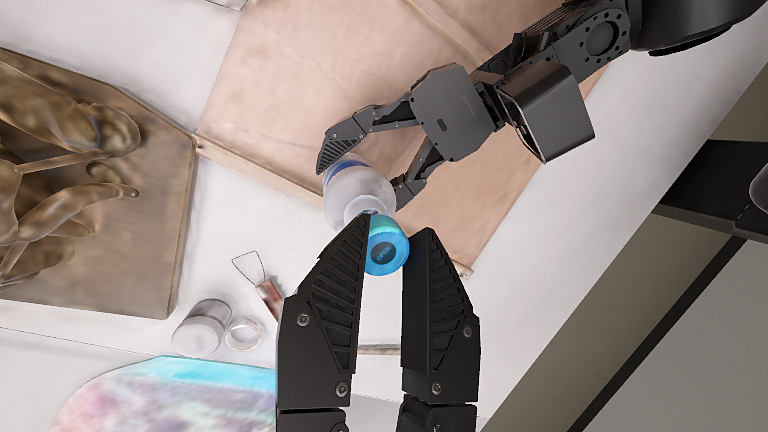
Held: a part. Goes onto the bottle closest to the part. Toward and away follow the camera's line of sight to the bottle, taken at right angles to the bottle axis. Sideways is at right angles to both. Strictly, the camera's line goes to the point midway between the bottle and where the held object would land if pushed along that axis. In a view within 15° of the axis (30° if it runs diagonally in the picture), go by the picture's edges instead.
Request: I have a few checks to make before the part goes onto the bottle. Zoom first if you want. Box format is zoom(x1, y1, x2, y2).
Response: zoom(310, 180, 420, 290)
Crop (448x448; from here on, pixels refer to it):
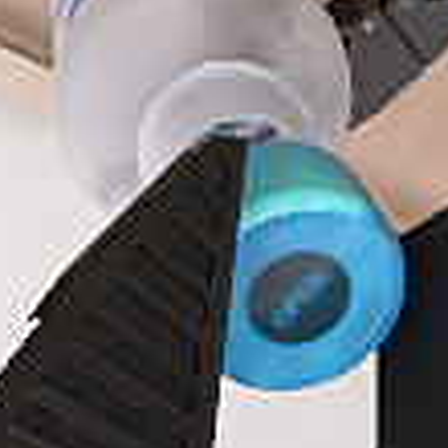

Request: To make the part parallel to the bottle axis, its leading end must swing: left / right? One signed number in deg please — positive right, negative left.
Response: 0

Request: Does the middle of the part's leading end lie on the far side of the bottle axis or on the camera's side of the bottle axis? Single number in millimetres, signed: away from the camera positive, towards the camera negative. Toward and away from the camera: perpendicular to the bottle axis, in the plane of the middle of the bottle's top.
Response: -3

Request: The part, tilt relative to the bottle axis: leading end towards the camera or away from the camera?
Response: towards

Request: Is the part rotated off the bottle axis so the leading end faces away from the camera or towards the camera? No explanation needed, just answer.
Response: towards
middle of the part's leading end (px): (270, 238)
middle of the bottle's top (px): (242, 179)
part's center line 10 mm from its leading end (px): (286, 272)
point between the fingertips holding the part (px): (320, 201)
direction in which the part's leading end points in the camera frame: [-0.25, -0.38, 0.89]
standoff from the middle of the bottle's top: 30 mm
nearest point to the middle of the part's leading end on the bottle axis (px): (277, 253)
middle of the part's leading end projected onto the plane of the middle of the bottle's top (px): (236, 167)
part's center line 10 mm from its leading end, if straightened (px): (284, 268)
